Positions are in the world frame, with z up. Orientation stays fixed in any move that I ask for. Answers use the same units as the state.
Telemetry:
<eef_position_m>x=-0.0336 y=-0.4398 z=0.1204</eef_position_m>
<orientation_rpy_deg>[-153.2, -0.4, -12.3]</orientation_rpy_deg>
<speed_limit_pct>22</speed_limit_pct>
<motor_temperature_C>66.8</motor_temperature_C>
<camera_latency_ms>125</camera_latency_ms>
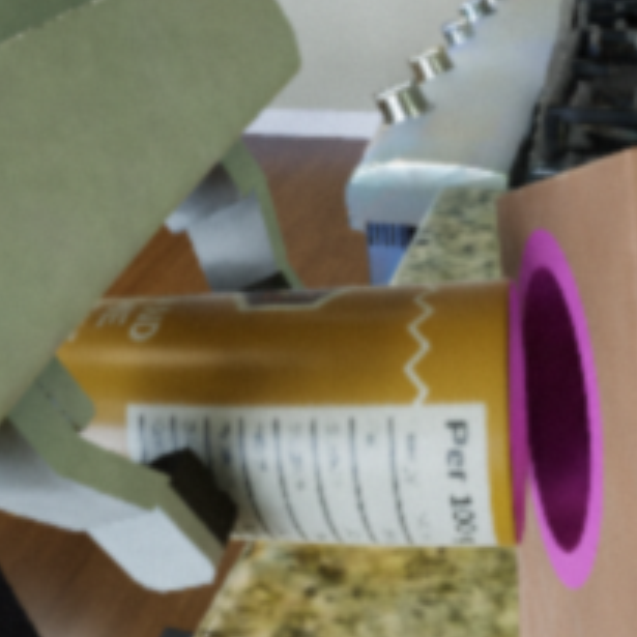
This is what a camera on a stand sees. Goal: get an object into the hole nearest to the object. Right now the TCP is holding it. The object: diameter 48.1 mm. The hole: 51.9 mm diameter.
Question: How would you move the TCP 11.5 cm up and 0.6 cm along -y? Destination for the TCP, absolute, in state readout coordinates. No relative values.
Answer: x=-0.0336 y=-0.4458 z=0.2354
